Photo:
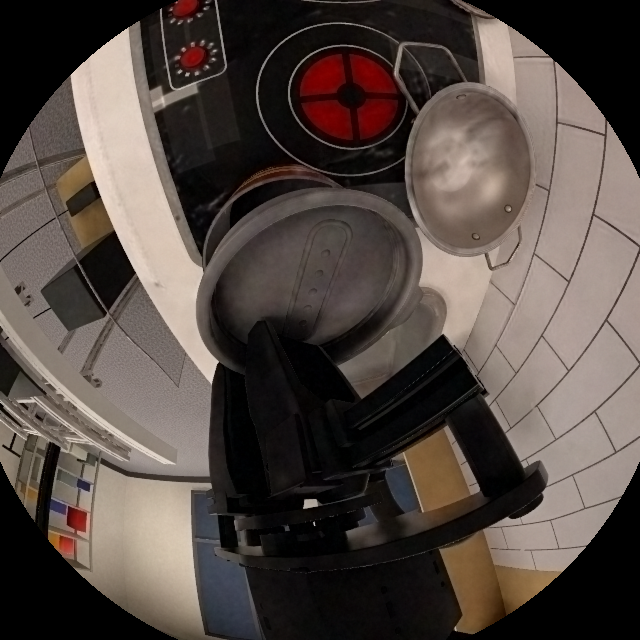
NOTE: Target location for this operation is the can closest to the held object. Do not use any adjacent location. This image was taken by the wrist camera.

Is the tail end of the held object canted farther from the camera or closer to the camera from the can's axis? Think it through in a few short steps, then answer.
Leading end at [311, 288]
10 mm back along its center line: [323, 311]
If it were straight, that would be at [316, 309]
The difference has a component of 4.0 px farther from the camera
At about 2.84 px/mm, that's 4.0 / 2.84 = 1.4 mm
Its tail end leans asin(1.4 / 10) = 8° that way, so its leading end points closer to the camera
So: Farther
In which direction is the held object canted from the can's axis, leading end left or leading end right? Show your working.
Leading end at [311, 288]
10 mm back along its center line: [323, 311]
If it were straight, that would be at [316, 309]
The difference has a component of 6.7 px right
At about 3.73 px/mm, that's 6.7 / 3.73 = 1.8 mm
Its tail end leans asin(1.8 / 10) = 10° that way, so its leading end points left
So: Left
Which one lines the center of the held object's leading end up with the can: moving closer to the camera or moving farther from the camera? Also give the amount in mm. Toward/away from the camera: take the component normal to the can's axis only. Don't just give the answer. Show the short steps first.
Leading end at [311, 288], can at [294, 268]
Gap along the axis ≈ 15.6 mm
Pushed straight in, it lands at [304, 264]
Its miss has a component of 2.0 px closer to the camera
Scale that way ≈ 2.47 px/mm
Offset = 2.0 / 2.47 = 0.8 mm
So: 0.8 mm farther
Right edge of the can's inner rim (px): [379, 252]
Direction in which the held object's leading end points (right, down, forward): [-0.36, -0.70, 0.61]
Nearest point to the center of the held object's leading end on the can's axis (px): [298, 293]
